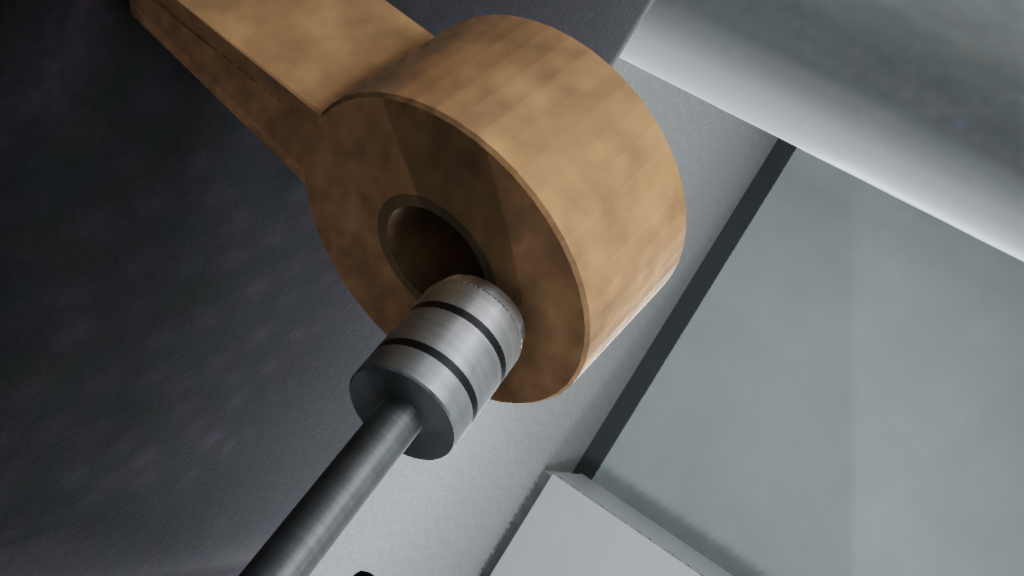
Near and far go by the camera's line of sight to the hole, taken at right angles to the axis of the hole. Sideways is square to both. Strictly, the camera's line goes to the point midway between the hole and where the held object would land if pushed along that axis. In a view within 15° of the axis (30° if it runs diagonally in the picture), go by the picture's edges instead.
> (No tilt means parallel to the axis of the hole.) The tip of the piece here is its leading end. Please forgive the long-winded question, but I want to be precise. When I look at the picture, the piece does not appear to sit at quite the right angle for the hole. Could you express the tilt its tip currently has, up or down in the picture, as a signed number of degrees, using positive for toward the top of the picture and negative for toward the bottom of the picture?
+6.5°
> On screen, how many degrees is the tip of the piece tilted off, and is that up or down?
6.5°, up
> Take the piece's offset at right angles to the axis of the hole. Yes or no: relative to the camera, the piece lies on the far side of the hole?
No
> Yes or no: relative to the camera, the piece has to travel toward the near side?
No
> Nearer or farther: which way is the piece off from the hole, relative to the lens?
Nearer
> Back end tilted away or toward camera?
toward
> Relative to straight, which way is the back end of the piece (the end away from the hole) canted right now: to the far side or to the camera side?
Camera side
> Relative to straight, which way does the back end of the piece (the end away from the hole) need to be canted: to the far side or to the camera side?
Far side
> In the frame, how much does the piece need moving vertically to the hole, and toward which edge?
11 mm, toward the top edge
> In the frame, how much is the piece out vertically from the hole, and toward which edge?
11 mm, toward the bottom edge
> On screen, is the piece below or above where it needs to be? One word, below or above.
below
